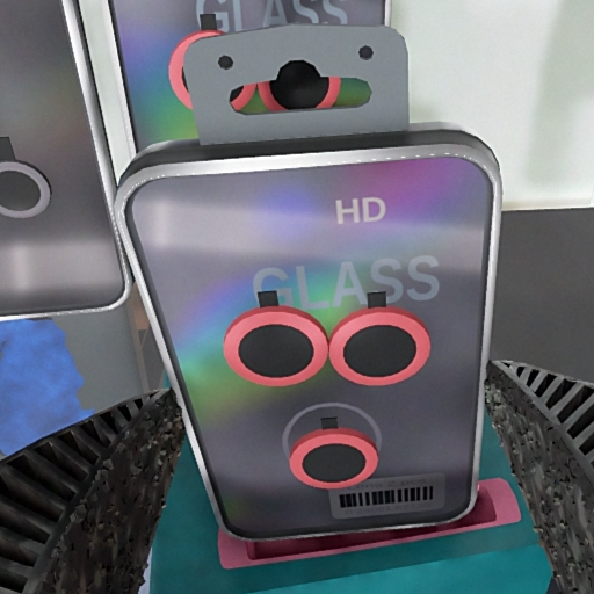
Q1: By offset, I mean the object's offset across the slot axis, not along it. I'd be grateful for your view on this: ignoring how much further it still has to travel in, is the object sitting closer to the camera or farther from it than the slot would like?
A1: closer
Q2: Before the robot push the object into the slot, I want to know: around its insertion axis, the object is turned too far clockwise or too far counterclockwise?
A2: Too far clockwise
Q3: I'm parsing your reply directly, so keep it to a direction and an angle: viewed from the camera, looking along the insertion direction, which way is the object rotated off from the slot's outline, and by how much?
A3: clockwise 7°
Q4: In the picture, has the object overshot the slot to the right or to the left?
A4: It has overshot to the left.
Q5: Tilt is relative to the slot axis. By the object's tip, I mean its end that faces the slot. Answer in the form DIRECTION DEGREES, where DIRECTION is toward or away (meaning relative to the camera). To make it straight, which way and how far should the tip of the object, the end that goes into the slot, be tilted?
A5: toward 2
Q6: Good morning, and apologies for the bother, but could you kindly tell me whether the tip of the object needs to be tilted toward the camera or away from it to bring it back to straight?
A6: Toward
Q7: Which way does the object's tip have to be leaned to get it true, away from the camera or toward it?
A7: Toward
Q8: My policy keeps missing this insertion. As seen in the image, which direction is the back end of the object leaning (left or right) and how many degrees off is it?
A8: Left, 4 degrees
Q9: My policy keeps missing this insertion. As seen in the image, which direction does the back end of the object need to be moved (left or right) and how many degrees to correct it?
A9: Right, 4 degrees
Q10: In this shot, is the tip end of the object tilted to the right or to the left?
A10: It's tilted to the right.
